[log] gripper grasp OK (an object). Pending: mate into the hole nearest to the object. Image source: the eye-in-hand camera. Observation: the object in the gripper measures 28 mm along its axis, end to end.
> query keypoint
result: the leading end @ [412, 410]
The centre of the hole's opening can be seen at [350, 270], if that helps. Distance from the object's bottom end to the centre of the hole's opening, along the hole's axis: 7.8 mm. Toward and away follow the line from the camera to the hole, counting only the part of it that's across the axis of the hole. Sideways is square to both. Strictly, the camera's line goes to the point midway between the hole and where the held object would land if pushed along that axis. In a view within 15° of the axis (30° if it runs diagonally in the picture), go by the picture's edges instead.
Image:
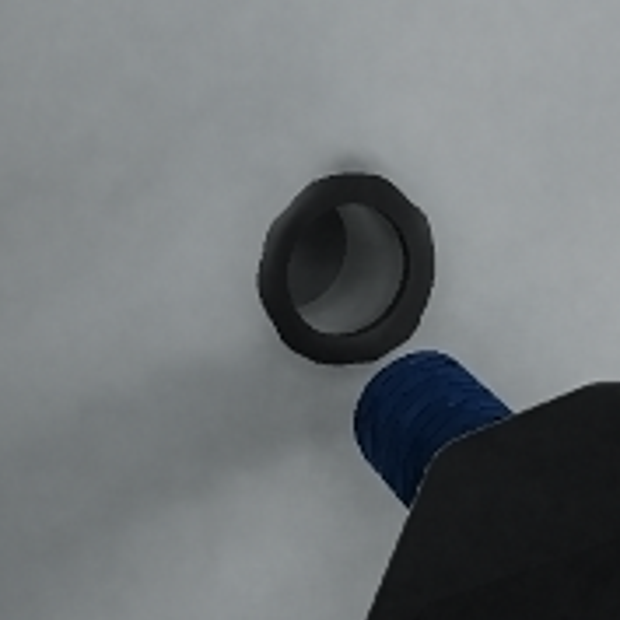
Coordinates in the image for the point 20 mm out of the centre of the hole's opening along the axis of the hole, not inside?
[505, 328]

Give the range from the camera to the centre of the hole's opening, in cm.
10.4 cm

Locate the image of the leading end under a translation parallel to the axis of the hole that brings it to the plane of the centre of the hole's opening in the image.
[358, 382]

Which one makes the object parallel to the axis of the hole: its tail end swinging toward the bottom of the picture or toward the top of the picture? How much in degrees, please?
8° up

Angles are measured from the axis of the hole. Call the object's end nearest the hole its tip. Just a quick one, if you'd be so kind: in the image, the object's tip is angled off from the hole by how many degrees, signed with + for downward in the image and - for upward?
-8°

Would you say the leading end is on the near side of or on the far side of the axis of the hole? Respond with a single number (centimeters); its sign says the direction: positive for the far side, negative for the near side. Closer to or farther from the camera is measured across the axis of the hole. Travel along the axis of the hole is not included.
+0.40
